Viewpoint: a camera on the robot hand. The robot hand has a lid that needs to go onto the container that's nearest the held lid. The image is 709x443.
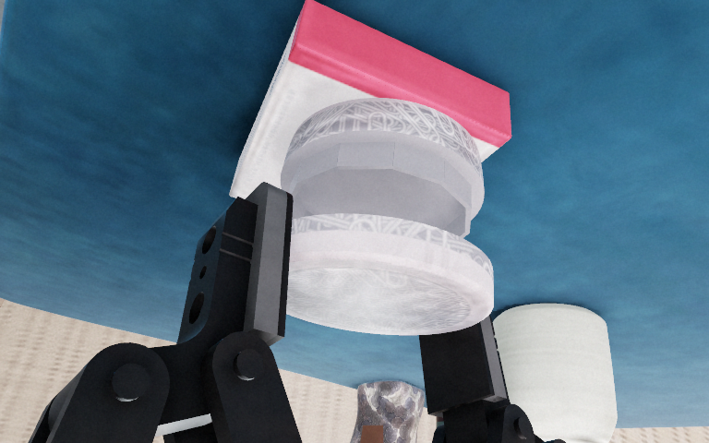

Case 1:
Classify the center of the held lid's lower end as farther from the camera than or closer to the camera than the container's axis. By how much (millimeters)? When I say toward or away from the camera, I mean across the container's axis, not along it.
closer, 8.1 mm

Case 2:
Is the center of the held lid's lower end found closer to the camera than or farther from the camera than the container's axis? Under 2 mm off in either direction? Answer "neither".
closer

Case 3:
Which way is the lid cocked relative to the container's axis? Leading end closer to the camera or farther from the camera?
closer

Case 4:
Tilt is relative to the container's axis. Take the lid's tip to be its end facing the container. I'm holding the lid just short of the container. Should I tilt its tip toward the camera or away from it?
Away from the camera.

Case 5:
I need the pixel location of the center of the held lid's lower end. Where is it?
(371, 268)

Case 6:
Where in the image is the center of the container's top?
(377, 220)

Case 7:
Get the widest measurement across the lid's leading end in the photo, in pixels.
239 px

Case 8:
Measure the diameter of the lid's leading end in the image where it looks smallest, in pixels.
88 px

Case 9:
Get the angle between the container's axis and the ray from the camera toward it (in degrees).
60°

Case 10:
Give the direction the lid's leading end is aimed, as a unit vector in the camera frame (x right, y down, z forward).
[0.12, -0.89, 0.45]

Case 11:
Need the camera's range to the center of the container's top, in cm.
14.6 cm

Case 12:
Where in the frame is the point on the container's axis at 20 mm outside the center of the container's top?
(371, 281)

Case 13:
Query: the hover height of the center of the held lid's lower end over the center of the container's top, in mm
19.7 mm

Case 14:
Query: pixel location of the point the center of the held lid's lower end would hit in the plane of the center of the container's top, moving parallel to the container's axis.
(378, 206)
